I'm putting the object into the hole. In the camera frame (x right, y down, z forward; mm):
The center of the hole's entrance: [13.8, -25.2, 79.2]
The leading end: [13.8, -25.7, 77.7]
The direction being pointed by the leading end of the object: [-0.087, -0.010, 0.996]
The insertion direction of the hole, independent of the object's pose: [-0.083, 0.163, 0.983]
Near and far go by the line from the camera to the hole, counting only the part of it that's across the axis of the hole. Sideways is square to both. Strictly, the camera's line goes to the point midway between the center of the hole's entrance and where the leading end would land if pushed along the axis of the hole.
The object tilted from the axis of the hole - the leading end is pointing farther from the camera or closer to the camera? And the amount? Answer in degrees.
8.7° farther
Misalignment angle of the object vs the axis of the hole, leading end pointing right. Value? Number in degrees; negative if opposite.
-4.9
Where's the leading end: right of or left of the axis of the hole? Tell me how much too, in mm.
0.3 mm left
